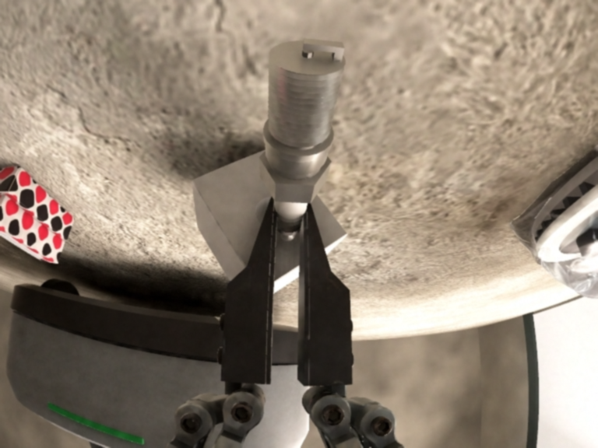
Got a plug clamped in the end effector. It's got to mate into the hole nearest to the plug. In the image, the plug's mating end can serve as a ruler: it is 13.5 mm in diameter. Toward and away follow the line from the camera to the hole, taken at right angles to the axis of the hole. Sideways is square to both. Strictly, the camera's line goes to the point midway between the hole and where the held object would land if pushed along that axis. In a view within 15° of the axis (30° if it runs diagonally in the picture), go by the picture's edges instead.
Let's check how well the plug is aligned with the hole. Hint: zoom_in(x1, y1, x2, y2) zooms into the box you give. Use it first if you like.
zoom_in(200, 160, 380, 340)
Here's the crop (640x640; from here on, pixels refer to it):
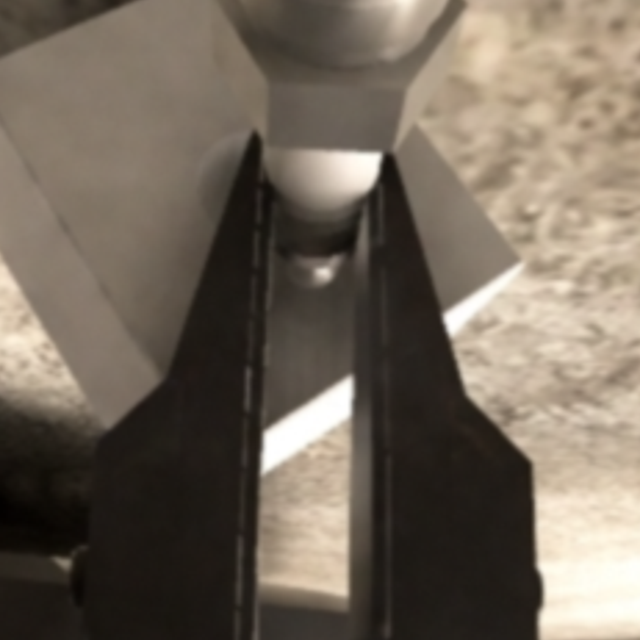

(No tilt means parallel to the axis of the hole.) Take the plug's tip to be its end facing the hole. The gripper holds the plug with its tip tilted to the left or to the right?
The tip is tilted to the right.

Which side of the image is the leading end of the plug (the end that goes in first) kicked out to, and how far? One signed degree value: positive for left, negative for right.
-11°

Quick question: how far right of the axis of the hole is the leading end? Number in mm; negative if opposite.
8.8

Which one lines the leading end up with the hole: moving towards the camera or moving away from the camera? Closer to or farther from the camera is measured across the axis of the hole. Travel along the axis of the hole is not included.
Away
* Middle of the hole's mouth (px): [260, 186]
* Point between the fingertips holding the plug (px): [319, 126]
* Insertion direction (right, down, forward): [-0.27, 0.43, 0.86]
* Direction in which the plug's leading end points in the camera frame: [-0.08, 0.47, 0.88]
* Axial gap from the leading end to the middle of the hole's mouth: 2.9 mm
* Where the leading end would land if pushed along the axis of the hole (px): [304, 275]
